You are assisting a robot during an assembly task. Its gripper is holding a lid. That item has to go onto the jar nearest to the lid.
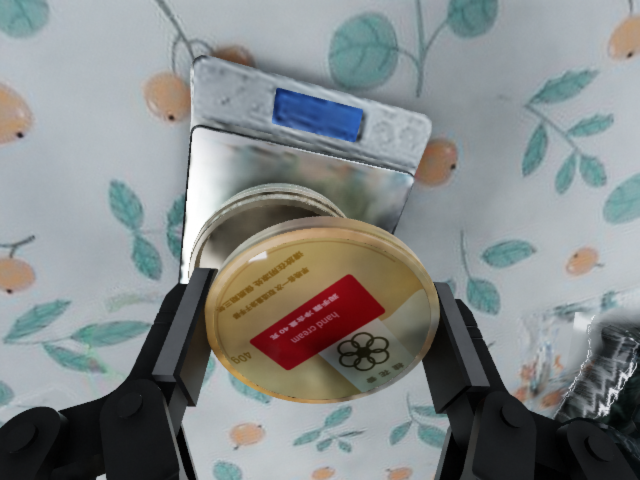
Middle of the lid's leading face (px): (322, 316)
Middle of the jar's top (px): (279, 283)
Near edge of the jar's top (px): (271, 197)
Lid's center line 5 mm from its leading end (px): (322, 327)
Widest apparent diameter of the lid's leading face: 222 px
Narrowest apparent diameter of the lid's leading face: 171 px
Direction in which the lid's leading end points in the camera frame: [-0.03, -0.47, 0.88]
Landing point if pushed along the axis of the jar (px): (315, 279)
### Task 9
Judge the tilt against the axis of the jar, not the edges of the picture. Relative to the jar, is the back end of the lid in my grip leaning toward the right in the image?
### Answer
No
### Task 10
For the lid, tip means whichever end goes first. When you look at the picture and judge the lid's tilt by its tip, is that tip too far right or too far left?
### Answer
The tip is too far right.
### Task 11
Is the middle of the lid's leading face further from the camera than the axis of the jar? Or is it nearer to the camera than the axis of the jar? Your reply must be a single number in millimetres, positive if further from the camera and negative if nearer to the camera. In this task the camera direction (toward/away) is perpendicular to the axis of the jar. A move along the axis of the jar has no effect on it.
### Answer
-0.4
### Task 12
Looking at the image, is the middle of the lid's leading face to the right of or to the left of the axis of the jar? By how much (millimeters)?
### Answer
Right, 14.7 mm
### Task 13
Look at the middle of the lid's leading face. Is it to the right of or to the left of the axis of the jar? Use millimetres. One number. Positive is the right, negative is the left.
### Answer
14.7
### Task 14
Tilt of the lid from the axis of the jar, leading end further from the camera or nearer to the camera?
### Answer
Nearer
